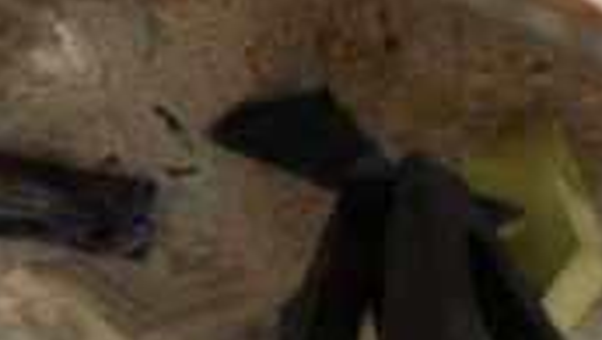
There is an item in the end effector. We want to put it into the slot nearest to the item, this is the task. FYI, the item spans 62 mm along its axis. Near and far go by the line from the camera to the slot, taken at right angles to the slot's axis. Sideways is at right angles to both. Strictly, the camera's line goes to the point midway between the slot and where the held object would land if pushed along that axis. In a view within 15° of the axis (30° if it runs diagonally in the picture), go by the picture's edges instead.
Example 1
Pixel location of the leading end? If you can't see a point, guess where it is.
(488, 231)

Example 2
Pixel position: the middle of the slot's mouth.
(495, 235)

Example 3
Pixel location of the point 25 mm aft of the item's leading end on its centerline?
(412, 190)

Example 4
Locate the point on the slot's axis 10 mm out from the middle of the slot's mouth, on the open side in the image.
(479, 227)

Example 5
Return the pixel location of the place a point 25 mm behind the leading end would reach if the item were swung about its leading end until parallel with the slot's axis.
(442, 207)

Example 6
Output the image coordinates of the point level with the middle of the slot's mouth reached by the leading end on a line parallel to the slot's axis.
(493, 234)

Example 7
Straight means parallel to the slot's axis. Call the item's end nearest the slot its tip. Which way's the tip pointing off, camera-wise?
Toward the camera.

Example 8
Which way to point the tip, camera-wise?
Away from the camera.
